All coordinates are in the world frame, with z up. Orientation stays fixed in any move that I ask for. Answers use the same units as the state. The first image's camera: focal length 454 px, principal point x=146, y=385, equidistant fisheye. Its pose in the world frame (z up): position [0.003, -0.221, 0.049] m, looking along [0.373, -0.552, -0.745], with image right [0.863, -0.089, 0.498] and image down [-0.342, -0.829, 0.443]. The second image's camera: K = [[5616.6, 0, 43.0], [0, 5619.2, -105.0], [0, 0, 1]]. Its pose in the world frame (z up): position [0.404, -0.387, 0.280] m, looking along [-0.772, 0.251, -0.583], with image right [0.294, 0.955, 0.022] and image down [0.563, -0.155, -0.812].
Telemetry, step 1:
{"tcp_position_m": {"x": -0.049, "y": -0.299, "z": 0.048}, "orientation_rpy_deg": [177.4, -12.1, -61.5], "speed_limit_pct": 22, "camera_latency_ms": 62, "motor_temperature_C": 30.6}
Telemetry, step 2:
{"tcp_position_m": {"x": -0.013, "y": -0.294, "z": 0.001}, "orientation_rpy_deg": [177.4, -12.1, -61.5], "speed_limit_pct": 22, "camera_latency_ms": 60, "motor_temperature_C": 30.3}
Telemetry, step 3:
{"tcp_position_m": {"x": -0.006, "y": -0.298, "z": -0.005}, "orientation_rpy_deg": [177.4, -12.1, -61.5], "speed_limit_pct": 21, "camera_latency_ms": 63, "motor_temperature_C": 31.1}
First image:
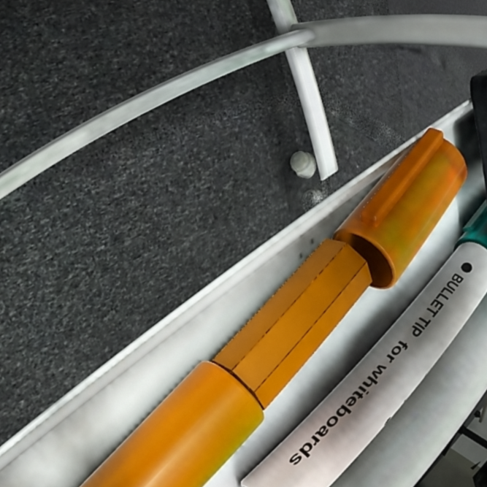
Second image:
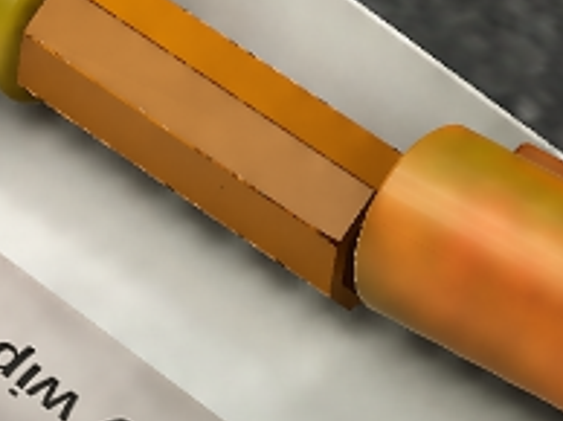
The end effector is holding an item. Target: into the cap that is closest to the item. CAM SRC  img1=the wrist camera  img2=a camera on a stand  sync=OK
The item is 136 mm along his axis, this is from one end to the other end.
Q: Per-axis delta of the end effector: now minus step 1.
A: {"x": 0.043, "y": 0.001, "z": -0.053}

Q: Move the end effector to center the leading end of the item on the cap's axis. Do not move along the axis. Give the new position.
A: {"x": -0.006, "y": -0.298, "z": -0.002}
